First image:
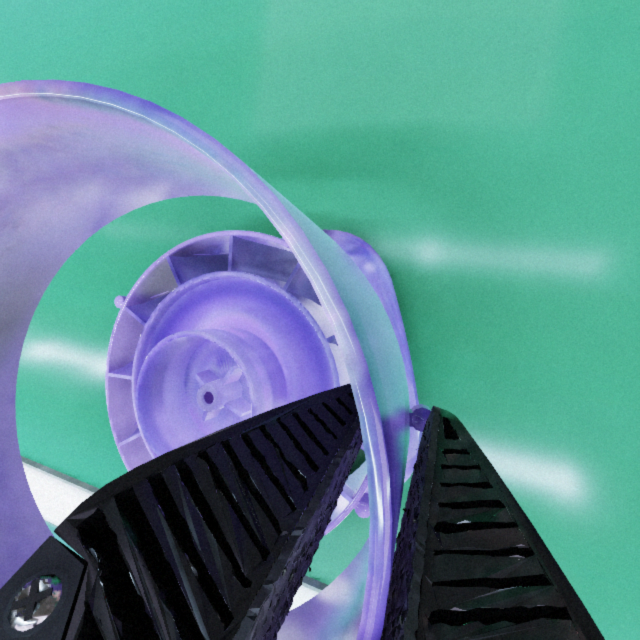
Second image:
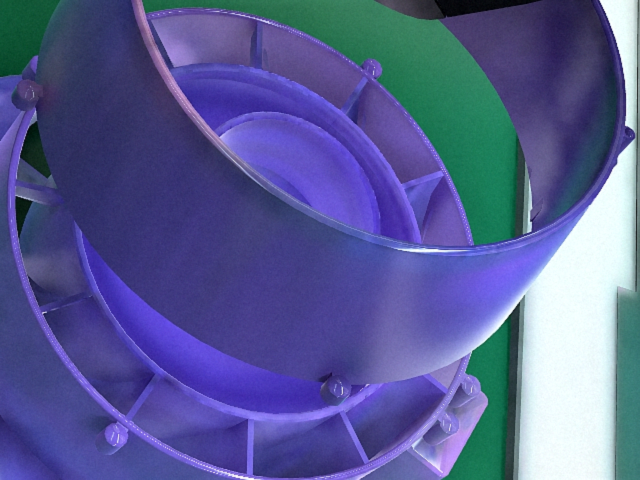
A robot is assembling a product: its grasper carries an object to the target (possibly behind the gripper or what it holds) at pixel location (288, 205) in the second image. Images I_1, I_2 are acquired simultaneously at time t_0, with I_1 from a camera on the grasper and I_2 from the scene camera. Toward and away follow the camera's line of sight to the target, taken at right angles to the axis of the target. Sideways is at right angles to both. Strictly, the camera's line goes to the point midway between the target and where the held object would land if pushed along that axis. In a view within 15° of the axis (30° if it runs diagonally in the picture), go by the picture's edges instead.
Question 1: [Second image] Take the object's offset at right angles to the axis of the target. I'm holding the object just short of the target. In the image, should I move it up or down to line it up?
down
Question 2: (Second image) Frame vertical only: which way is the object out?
Toward the top
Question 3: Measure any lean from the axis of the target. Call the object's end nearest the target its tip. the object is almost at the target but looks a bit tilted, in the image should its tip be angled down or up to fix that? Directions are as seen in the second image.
its tip should be angled up.
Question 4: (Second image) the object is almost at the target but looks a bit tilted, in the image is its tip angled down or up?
its tip is angled down.
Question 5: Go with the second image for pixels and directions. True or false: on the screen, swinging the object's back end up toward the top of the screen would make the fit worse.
True
